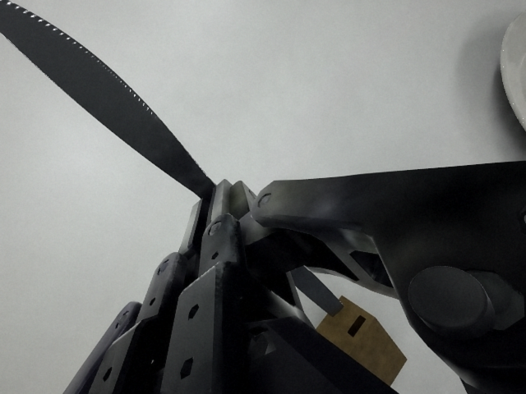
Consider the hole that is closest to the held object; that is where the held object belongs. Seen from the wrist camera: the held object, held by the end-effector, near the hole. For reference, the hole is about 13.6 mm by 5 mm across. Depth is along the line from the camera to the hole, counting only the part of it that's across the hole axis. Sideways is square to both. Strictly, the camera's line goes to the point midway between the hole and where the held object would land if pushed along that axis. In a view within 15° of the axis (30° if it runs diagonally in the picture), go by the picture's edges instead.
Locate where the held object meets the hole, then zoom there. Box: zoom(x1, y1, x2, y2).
zoom(290, 240, 410, 360)
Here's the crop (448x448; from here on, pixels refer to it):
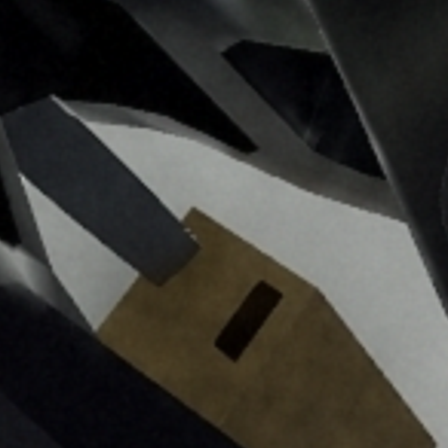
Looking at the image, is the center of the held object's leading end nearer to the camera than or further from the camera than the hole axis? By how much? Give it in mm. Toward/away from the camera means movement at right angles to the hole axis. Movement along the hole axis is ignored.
7.1 mm further
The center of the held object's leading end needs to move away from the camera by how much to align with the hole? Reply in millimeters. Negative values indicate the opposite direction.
-7.1
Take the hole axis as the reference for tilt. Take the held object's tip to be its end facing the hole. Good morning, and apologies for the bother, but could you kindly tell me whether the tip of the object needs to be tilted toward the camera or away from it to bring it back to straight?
Away
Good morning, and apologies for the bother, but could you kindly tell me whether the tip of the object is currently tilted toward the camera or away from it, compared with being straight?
Toward
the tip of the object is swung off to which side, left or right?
right
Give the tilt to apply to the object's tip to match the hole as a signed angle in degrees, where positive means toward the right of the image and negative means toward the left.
-5°
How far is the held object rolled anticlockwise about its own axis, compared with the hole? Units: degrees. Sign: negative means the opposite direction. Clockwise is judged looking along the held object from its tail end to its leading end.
-15
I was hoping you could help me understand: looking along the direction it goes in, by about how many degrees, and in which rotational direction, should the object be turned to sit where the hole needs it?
15° counterclockwise
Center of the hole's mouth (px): (248, 319)
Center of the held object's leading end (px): (176, 262)
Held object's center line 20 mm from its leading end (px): (108, 199)
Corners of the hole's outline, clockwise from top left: (260, 278), (284, 294), (235, 363), (211, 343)
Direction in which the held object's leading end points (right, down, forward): [0.66, 0.67, 0.35]
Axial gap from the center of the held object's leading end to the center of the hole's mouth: 12.0 mm
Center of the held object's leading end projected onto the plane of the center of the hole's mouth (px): (209, 299)
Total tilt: 6°
